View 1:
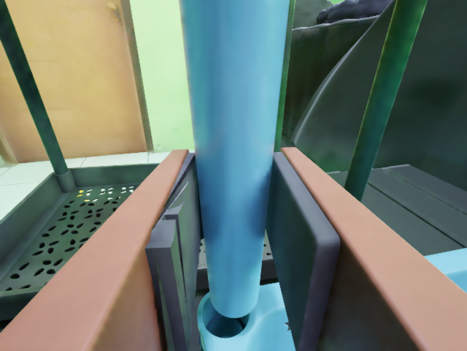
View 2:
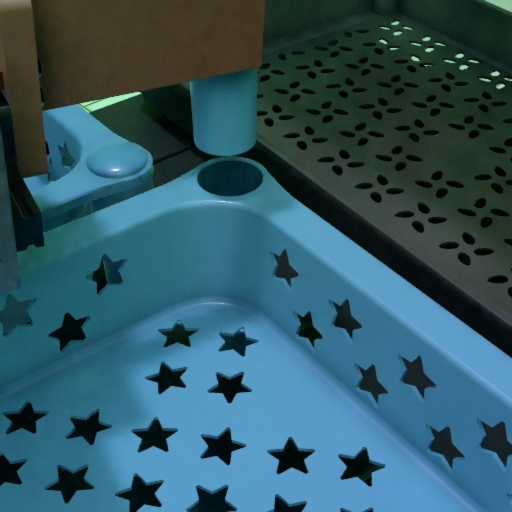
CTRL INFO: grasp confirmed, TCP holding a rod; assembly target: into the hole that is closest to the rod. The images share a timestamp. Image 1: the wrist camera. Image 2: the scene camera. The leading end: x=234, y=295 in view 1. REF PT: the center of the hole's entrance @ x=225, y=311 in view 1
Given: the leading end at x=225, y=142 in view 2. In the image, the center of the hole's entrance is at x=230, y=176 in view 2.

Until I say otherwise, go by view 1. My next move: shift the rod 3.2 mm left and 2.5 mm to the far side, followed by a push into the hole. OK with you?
Yes. It's already straight, so go ahead.
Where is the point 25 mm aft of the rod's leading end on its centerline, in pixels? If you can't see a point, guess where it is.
x=234, y=245
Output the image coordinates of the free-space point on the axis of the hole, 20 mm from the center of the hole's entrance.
x=225, y=278
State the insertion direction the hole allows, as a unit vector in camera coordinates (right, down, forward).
[-0.02, 0.88, 0.48]
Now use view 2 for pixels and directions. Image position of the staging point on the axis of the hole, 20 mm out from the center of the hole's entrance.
x=228, y=117
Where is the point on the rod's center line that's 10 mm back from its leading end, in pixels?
x=224, y=110
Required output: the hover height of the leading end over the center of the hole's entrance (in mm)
14.2
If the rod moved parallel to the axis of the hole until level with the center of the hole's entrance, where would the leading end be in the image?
x=226, y=184
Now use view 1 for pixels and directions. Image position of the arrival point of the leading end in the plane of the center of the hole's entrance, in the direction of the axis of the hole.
x=233, y=317
